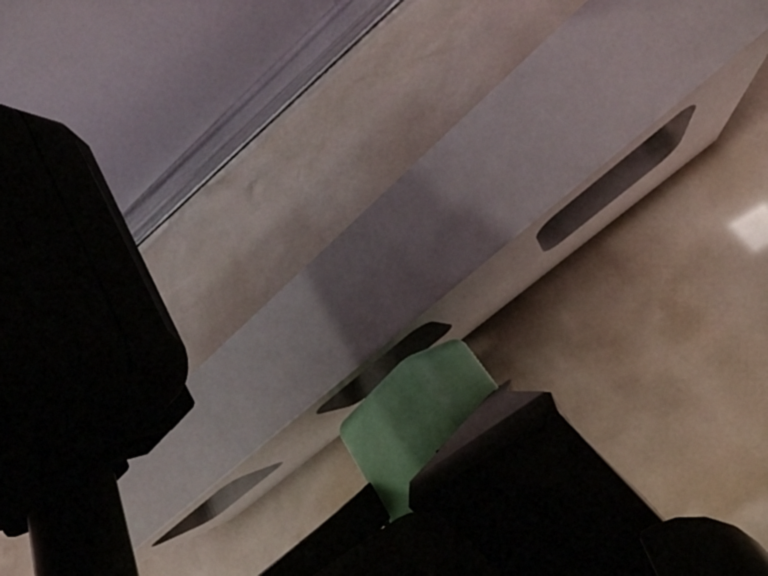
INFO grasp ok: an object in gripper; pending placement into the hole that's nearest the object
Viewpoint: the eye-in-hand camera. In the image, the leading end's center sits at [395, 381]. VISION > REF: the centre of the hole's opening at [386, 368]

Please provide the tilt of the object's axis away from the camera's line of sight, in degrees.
80°
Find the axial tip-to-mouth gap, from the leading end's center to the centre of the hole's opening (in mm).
5.9 mm
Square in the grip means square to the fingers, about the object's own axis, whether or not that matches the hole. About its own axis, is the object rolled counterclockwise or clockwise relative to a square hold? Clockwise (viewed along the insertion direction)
counterclockwise
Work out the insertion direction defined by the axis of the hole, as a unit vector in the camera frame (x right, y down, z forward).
[-0.54, -0.76, 0.35]
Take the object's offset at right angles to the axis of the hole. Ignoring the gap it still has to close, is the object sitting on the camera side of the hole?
Yes
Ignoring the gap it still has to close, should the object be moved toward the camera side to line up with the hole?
No
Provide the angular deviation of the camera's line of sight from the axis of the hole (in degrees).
78°
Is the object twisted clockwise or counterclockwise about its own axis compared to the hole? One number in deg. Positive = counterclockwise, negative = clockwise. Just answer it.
24
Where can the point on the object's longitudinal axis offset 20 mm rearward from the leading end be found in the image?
[436, 444]
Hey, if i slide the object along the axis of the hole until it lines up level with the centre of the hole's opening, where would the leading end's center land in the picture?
[384, 364]
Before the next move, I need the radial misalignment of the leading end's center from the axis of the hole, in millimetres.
5.7 mm
